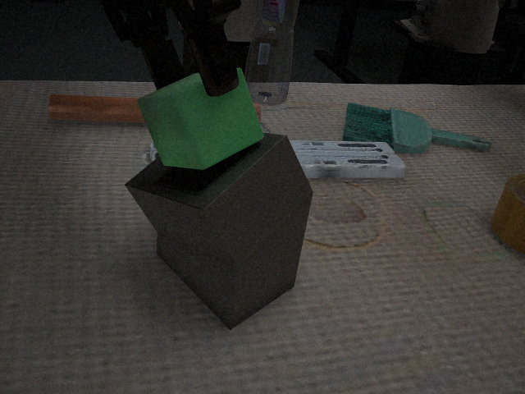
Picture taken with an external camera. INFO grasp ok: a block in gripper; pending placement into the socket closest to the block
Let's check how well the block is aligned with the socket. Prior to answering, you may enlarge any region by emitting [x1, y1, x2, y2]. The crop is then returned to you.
[120, 30, 310, 220]
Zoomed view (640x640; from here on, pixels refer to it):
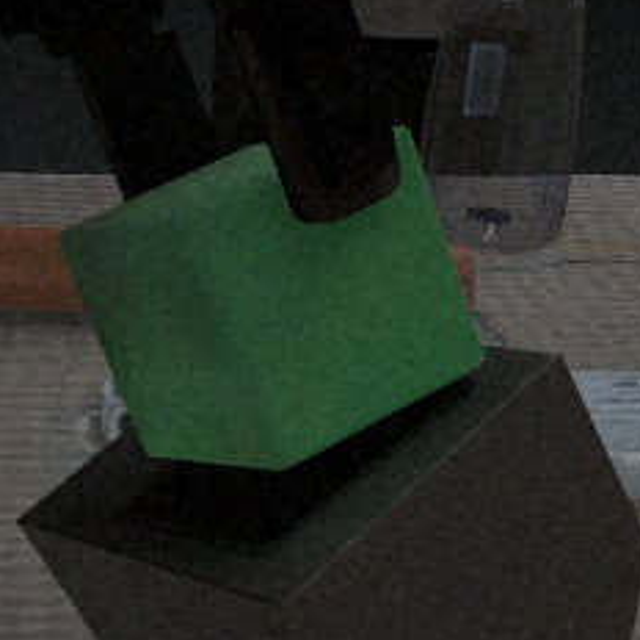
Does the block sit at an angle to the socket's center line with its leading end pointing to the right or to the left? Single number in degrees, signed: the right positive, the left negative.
-9
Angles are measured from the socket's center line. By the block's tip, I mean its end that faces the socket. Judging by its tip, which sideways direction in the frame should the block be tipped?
Right
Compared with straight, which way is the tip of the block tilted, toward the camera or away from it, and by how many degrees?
Toward the camera, 8°
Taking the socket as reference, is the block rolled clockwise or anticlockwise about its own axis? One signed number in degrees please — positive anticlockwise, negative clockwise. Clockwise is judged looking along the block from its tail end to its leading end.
1
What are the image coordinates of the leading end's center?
[313, 411]
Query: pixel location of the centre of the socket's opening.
[287, 451]
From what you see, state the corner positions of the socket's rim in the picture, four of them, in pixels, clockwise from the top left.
[125, 510], [298, 365], [456, 389], [273, 553]
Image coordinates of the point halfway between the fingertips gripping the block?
[260, 198]
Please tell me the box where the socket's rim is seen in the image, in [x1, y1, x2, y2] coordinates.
[125, 365, 456, 553]
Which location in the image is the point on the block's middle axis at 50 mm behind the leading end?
[227, 179]
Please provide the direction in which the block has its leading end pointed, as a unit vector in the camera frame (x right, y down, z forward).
[0.30, 0.88, 0.37]
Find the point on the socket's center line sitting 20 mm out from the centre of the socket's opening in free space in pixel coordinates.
[243, 373]
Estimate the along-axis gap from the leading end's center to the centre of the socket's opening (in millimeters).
6.9 mm
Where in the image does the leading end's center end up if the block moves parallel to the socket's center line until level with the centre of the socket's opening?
[328, 438]
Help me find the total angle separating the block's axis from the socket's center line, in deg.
12°
